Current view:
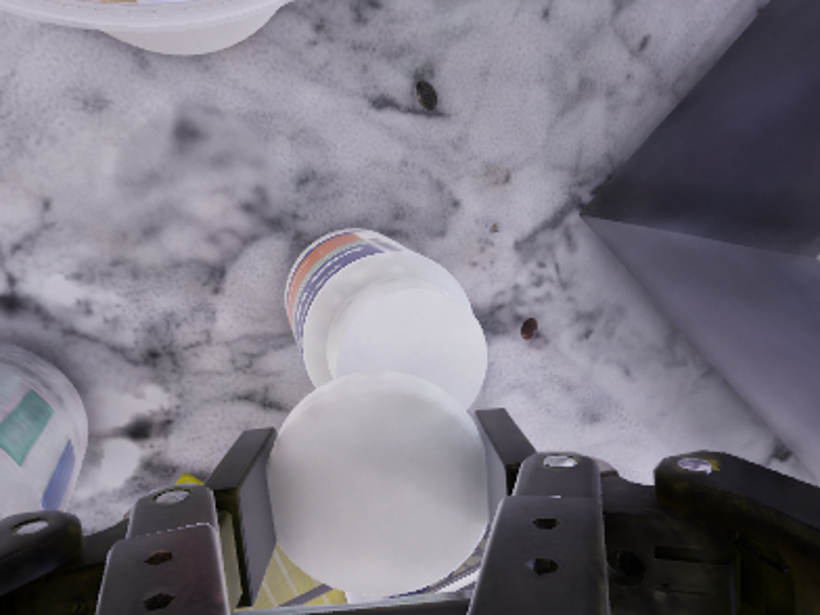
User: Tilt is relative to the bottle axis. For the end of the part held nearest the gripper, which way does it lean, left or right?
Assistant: left
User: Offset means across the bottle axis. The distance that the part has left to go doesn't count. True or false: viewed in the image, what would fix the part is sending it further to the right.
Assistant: True
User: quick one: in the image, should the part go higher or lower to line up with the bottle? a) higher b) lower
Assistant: a
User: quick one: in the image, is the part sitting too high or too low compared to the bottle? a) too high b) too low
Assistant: b
